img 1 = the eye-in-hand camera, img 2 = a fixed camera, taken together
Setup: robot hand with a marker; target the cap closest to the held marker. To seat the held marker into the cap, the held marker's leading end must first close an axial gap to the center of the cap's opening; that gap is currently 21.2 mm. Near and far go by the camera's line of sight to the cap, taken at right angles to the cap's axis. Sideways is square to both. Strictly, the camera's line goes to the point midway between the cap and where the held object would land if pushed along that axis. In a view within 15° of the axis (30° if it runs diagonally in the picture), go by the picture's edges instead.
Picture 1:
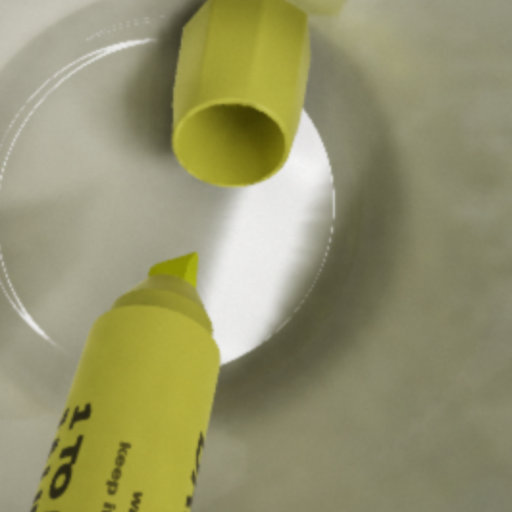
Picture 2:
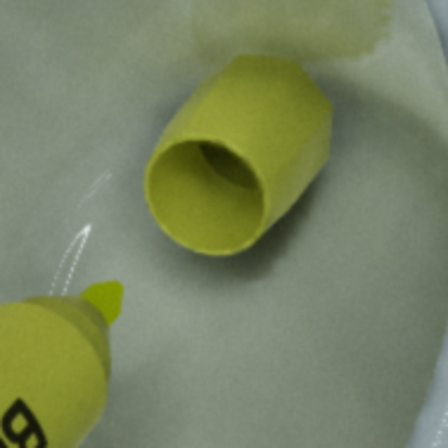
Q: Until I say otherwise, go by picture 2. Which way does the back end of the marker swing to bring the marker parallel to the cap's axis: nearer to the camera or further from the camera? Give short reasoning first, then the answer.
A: Leading end at (110, 291)
20 mm back along its center line: (19, 390)
If it were straight, that would be at (30, 391)
The difference has a component of 6.5 px further from the camera
At about 7.63 px/mm, that's 6.5 / 7.63 = 0.9 mm
Its back end leans asin(0.9 / 20) = 3° that way, so its leading end points nearer to the camera
Answer: Nearer
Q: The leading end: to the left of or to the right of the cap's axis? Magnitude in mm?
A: Left, 1.8 mm
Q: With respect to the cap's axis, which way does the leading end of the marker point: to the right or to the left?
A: Right
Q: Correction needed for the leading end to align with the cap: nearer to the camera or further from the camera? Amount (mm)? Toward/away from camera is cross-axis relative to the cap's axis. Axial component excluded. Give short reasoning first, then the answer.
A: Picture 2: leading end at (110, 291), cap at (205, 196)
Picture 1: leading end at (183, 254), cap at (230, 145)
Let g be the gap along the axis, d the offset away from picture 2's camera, and s the offset to the right in picture 2
s ≈ -1.8 mm
In picture 2 it looks 14.5 mm out along the axis: 0.56 g + 0.83 d + 0.01 s = 14.5
In picture 1 it looks -3.7 mm across the axis (right is positive): -0.89 d + 0.46 s = -3.7
Solving: g = 21.1 mm, d = 3.2 mm
Answer: Nearer, 3.2 mm
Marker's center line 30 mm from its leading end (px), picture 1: (132, 445)
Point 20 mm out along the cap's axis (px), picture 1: (213, 252)
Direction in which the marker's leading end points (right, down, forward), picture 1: [0.29, -0.77, 0.56]
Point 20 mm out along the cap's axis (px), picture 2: (142, 277)
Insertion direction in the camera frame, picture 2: [0.34, -0.39, 0.85]
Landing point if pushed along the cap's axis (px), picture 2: (179, 204)
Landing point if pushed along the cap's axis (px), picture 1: (203, 142)
